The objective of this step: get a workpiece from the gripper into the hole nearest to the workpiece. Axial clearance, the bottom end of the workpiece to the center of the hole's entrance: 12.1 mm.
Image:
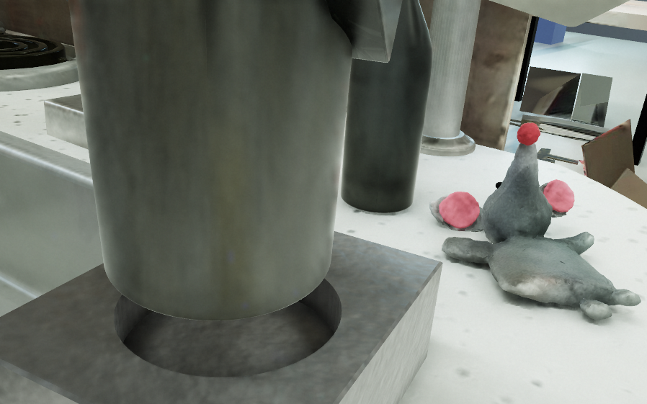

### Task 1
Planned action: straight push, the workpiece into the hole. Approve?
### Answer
Not yet. Tilt the workpiece's rear end 5° to the far side, pivoting on its lower end. Shift the workpiece 1.8 mm right. Then guide it straight in.
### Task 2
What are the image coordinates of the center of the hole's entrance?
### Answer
(232, 304)
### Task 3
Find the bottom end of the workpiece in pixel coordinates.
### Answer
(222, 252)
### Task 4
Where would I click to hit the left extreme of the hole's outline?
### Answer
(114, 308)
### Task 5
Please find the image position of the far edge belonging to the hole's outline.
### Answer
(230, 251)
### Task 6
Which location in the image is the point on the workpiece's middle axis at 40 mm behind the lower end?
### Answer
(218, 48)
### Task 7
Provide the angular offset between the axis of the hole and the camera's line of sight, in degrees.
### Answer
57°
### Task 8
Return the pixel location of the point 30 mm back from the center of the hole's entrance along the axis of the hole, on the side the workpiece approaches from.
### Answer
(230, 168)
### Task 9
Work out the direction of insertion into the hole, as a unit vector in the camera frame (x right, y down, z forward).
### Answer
[-0.08, 0.90, 0.44]
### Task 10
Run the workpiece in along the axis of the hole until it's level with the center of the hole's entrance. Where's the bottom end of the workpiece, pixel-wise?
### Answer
(223, 303)
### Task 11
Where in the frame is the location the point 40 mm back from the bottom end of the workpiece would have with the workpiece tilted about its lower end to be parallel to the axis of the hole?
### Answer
(218, 44)
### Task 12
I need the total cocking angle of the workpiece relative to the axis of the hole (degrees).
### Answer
5°
